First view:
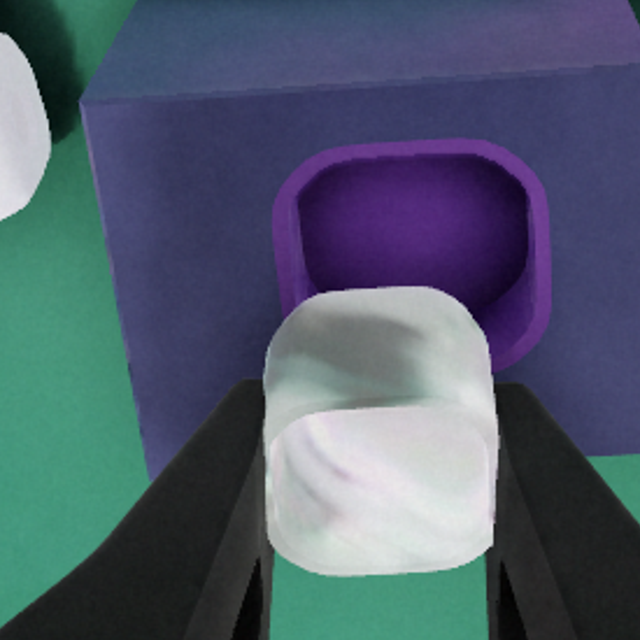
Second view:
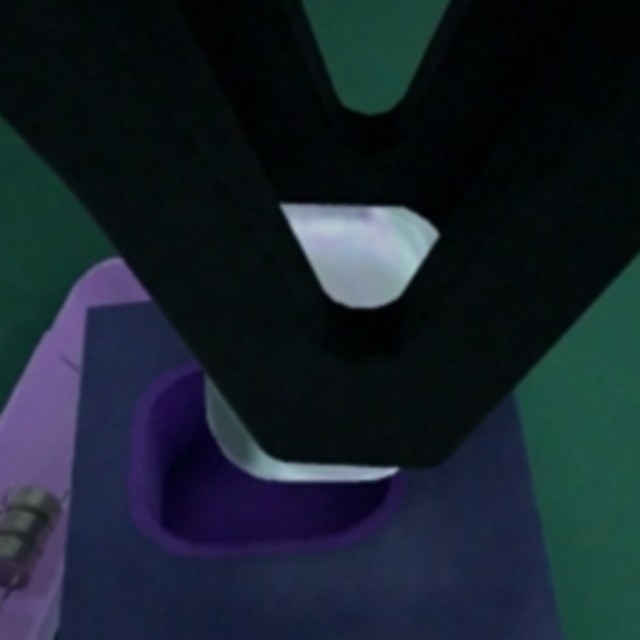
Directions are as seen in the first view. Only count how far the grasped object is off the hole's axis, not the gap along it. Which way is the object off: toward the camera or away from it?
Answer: Away from the camera, 5.5 mm.

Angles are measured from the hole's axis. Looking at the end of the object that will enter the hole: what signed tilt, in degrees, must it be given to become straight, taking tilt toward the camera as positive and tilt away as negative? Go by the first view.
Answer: -6.9°

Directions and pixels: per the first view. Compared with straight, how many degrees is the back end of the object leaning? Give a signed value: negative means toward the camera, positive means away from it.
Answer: +6.9°

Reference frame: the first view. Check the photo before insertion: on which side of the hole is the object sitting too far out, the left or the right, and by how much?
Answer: The left, 2.9 mm

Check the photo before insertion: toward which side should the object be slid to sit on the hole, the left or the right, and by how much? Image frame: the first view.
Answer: The right, 2.9 mm

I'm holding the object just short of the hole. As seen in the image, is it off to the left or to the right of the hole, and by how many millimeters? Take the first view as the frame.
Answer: To the left, 2.9 mm
